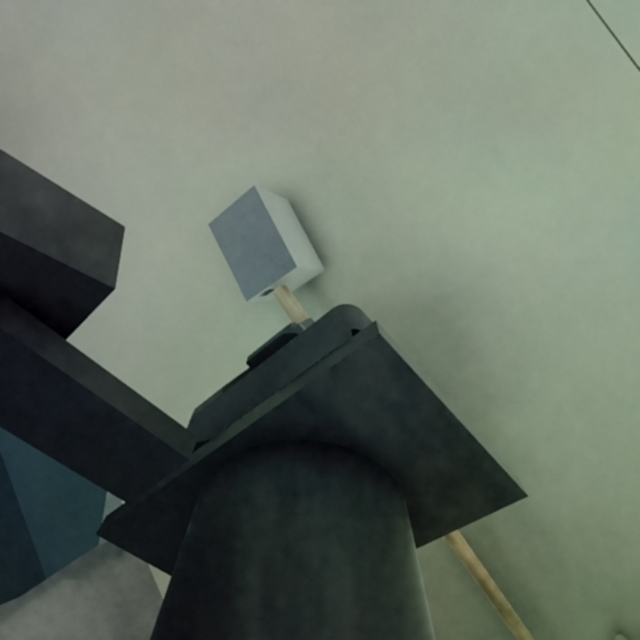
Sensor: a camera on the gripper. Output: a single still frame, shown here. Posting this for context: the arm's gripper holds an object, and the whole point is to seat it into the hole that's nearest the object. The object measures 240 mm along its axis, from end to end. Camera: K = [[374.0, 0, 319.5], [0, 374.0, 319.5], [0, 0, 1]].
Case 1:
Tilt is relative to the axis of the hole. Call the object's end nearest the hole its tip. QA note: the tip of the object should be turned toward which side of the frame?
Right
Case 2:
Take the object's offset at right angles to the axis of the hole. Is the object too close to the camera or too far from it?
Too close
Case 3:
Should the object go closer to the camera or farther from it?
Farther
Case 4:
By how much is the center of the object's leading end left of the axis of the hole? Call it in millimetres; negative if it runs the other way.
-6.4
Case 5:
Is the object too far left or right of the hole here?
right
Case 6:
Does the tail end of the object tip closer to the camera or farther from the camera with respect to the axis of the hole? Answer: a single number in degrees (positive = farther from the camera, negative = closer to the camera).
-1
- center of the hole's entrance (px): (267, 292)
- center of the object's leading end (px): (278, 288)
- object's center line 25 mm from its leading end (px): (305, 327)
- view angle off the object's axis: 74°
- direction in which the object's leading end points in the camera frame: [-0.57, -0.81, 0.15]
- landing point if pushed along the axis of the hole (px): (276, 284)
